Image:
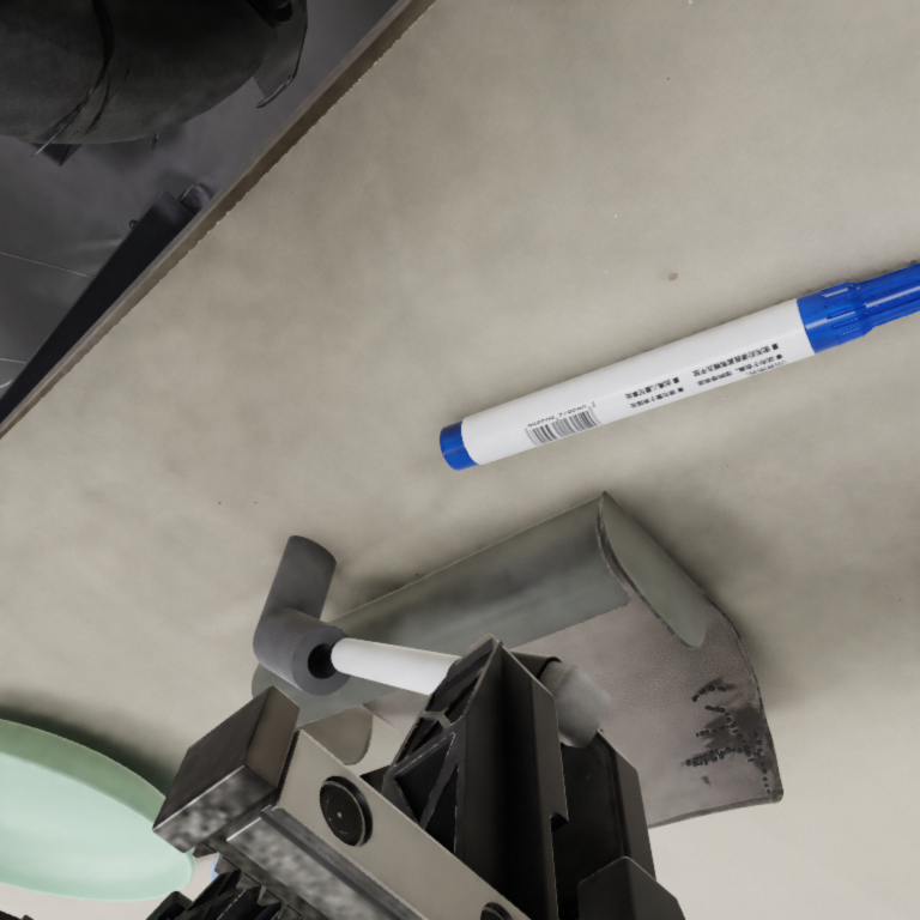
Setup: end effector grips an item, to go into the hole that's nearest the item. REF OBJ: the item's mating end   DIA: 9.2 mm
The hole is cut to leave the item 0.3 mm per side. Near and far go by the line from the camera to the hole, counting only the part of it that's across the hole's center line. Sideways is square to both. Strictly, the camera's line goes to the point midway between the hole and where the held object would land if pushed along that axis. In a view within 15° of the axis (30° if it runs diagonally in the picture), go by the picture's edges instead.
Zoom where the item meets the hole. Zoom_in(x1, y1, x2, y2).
zoom_in(270, 600, 390, 720)
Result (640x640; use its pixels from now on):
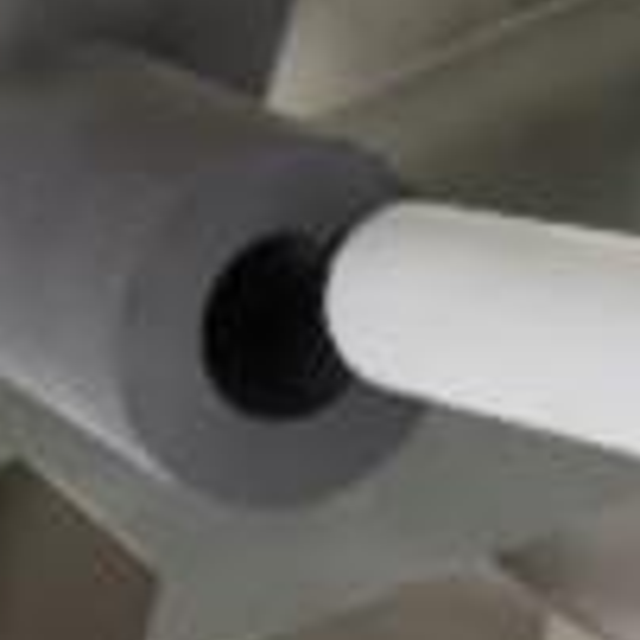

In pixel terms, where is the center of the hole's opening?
[289, 325]

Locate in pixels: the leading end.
[372, 287]

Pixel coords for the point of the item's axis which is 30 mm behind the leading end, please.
[605, 337]

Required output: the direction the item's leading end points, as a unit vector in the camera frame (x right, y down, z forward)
[-0.48, 0.12, 0.87]

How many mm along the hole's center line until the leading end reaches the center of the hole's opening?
2.7 mm

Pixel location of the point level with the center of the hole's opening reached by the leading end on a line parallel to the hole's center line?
[351, 276]

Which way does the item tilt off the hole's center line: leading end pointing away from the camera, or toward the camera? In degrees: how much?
away, 6°

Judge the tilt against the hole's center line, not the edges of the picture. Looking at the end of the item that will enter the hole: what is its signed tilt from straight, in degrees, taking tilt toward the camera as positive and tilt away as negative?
-6°

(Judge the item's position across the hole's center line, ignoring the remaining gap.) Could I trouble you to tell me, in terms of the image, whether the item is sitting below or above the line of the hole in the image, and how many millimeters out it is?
Above, 3.6 mm

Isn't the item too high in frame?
Yes

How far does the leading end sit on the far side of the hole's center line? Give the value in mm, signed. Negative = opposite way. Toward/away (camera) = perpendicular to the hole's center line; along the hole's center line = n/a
1.9

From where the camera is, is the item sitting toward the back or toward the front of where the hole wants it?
back

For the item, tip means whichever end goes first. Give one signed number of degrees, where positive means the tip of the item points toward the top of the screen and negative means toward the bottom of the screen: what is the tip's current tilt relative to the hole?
-5

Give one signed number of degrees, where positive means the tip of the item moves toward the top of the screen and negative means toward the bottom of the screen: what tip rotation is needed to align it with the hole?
5
